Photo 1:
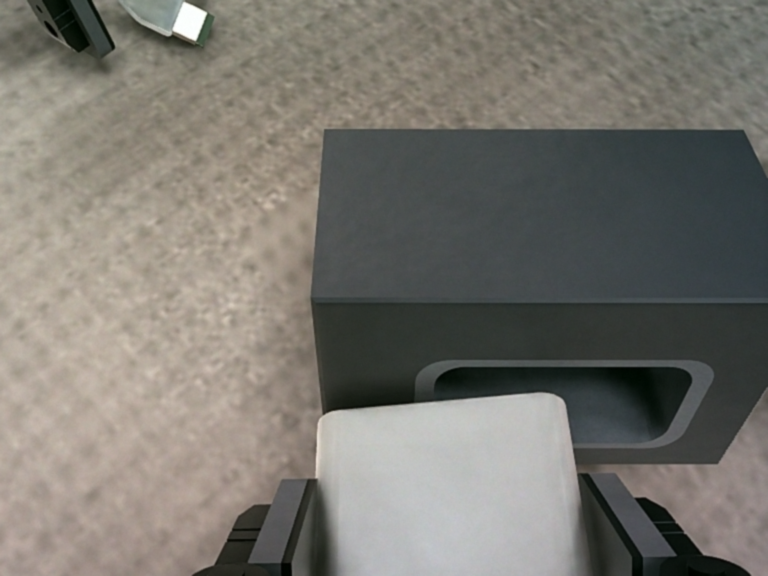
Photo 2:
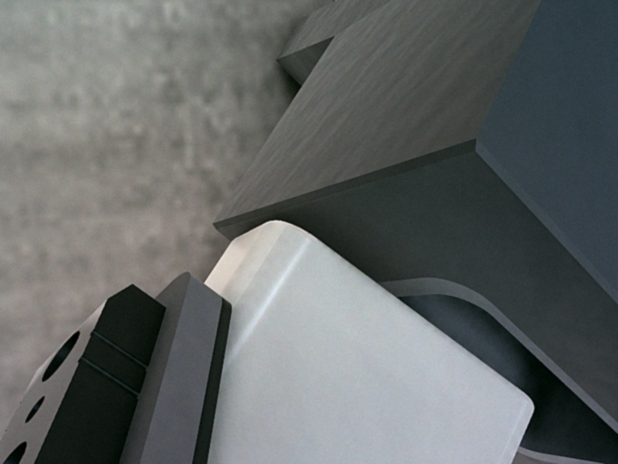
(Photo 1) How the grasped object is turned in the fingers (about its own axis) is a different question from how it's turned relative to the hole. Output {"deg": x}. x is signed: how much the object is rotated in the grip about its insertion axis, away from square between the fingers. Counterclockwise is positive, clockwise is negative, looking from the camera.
{"deg": 7.6}
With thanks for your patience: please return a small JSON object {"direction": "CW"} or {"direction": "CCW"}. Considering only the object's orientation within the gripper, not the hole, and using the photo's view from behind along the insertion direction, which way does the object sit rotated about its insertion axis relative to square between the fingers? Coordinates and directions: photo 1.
{"direction": "CCW"}
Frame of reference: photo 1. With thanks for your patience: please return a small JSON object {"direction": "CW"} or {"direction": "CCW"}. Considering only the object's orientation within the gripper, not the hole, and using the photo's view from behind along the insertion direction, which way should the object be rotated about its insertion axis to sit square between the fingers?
{"direction": "CW"}
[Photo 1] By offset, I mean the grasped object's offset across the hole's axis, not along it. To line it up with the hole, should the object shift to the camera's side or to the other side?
the camera's side
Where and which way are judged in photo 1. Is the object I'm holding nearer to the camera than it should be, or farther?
It's farther than it should be.
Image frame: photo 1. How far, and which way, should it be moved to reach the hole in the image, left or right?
23.6 mm right
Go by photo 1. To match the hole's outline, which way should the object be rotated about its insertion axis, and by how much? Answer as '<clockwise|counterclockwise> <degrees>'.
clockwise 9.8
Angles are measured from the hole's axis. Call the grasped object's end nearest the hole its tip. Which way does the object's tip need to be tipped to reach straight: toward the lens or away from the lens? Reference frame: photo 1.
Away from the lens, by 5.9°.
